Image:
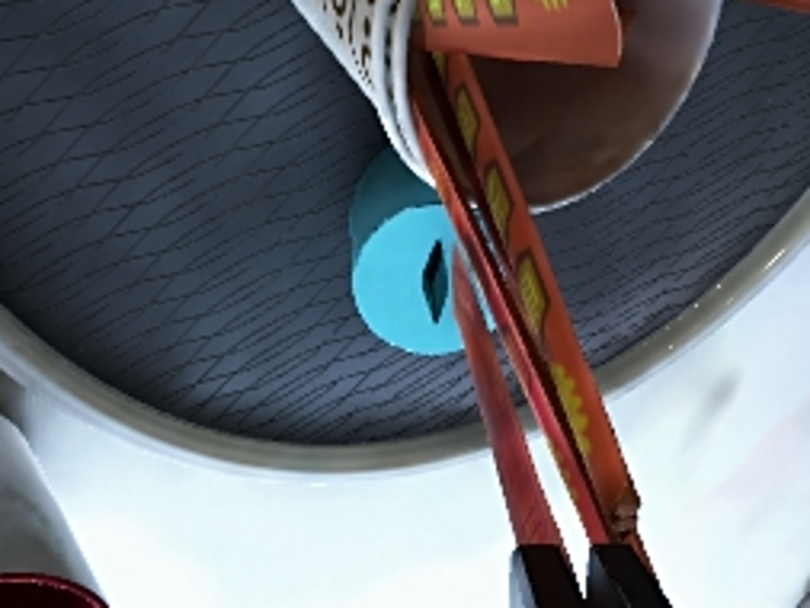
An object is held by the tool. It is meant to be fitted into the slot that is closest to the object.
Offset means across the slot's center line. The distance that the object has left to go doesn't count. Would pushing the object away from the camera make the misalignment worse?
No

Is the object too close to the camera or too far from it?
Too close

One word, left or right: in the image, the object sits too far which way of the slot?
right

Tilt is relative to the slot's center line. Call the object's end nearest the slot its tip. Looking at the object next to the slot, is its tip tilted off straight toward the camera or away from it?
Its tip is tilted off away from the camera.

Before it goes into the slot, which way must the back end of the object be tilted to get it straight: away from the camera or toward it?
The back end must be tilted 9° away from the camera.

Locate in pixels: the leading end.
[452, 277]

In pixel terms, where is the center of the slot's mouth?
[435, 282]

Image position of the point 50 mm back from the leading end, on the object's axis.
[468, 329]

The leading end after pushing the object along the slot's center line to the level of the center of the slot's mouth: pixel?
[451, 271]

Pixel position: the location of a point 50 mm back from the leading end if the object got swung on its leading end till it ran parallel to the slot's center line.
[465, 354]
